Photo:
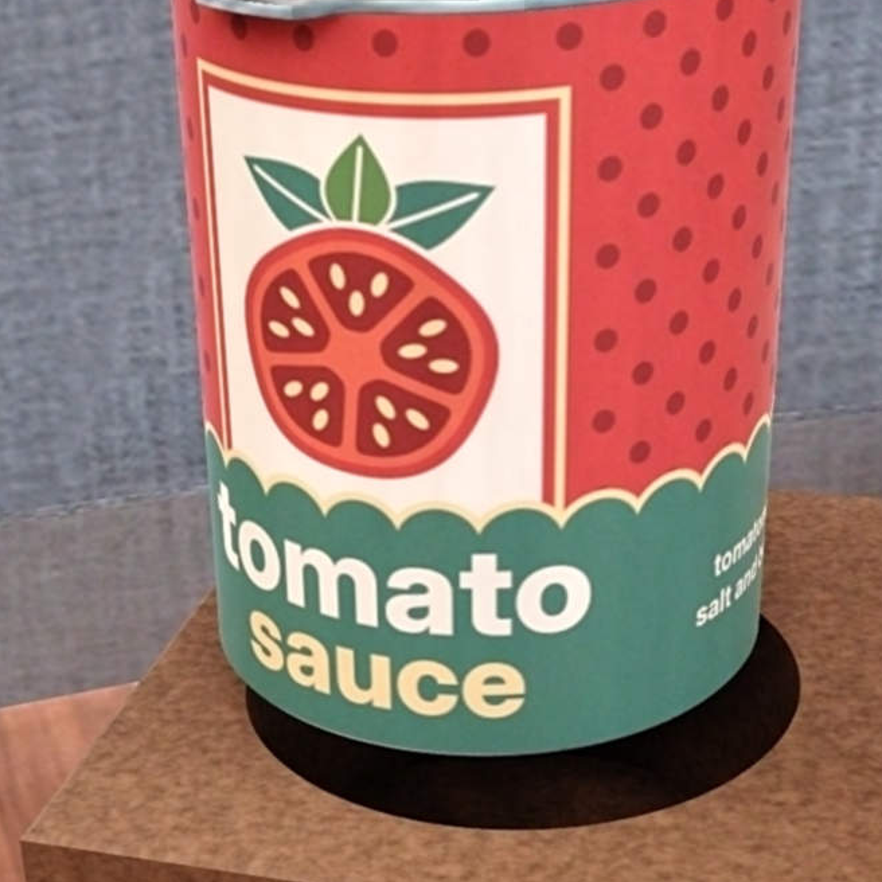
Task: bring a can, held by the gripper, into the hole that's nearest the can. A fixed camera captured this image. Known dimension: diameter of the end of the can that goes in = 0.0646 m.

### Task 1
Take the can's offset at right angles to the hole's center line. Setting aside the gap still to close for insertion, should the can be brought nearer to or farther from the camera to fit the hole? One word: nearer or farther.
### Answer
nearer
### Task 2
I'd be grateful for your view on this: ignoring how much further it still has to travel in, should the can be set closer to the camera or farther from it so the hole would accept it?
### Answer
closer
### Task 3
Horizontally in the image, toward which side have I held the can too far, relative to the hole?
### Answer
The left.
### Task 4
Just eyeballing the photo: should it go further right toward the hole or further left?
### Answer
It should go further right.
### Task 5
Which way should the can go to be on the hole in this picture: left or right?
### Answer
right
